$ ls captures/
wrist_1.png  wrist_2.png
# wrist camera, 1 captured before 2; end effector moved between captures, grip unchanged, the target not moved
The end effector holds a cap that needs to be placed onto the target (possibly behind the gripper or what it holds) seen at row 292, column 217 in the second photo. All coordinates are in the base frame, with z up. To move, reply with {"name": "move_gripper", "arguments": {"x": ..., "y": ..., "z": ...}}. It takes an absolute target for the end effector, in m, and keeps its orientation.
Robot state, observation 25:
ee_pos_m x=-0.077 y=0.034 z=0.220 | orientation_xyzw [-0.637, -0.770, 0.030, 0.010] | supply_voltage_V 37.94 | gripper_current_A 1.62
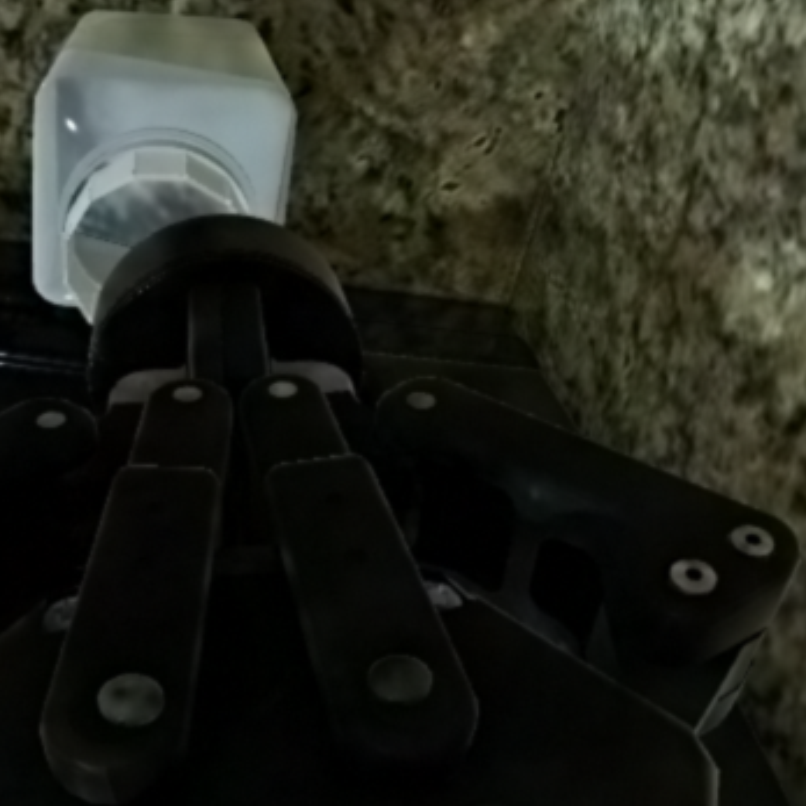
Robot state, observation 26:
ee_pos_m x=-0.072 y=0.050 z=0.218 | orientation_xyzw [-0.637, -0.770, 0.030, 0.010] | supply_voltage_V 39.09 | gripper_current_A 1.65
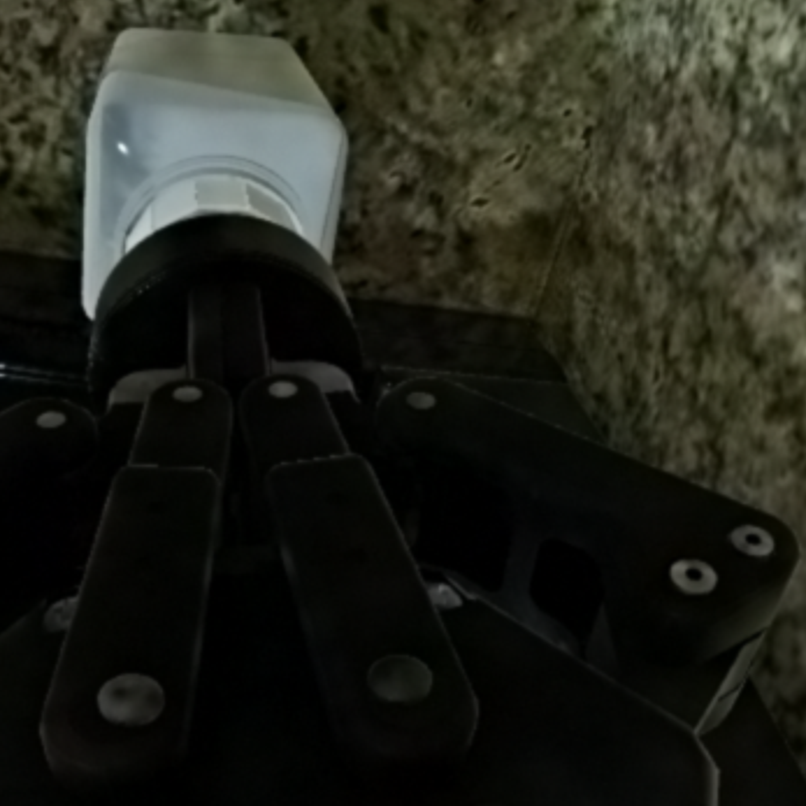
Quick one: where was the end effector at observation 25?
x=-0.077 y=0.034 z=0.220
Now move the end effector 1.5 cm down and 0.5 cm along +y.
{"name": "move_gripper", "arguments": {"x": -0.072, "y": 0.055, "z": 0.203}}
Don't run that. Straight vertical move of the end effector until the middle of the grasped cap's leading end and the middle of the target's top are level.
{"name": "move_gripper", "arguments": {"x": -0.072, "y": 0.050, "z": 0.187}}
